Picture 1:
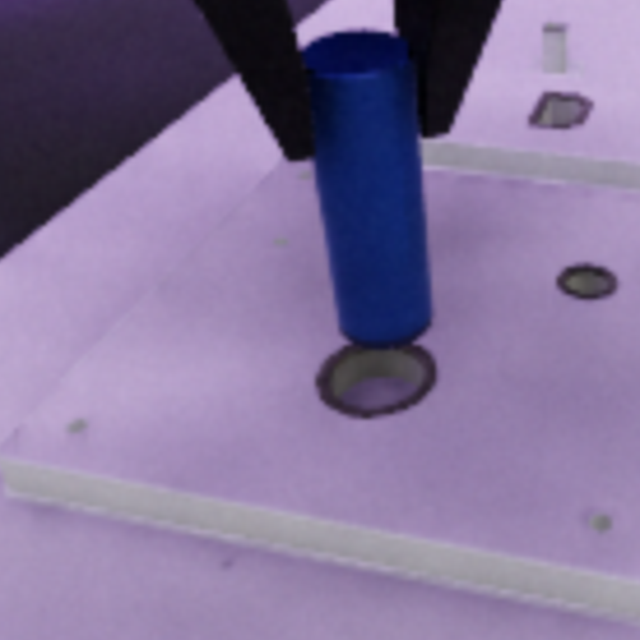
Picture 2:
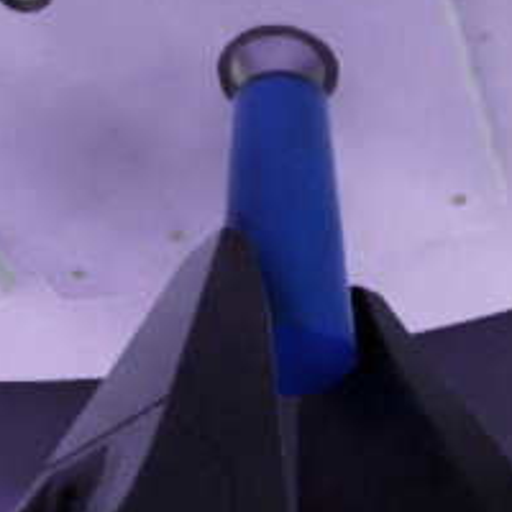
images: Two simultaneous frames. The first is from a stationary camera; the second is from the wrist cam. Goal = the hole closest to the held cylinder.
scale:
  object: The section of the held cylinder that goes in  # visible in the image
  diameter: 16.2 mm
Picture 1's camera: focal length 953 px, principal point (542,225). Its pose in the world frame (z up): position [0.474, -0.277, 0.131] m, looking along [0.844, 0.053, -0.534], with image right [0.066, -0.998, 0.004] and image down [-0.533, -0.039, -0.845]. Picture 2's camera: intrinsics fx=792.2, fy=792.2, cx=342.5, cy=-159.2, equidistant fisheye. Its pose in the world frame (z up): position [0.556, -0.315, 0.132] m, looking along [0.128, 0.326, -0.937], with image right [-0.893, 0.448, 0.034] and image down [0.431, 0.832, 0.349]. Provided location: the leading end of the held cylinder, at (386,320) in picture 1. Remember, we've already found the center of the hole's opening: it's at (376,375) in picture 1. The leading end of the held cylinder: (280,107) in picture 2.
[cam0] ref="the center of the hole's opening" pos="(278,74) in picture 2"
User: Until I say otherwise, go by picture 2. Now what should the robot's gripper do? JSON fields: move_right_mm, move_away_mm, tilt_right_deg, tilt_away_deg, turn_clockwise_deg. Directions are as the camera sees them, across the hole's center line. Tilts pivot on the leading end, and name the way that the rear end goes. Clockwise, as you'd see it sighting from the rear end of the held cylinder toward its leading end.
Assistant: {"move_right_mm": -0.7, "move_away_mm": 4.7, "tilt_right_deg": -2, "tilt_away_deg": 1, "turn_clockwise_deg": 0}
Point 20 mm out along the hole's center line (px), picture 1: (366,286)
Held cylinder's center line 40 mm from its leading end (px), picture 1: (360,112)
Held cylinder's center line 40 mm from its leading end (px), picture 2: (284,301)
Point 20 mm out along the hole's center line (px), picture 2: (273,147)
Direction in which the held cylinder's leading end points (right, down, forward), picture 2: [-0.08, -0.33, 0.94]
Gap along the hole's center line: 15.3 mm
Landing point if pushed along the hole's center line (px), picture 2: (282,53)
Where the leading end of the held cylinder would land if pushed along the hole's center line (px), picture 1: (393,387)
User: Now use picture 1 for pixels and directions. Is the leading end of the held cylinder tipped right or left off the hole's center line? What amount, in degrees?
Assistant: Right, 0.7°
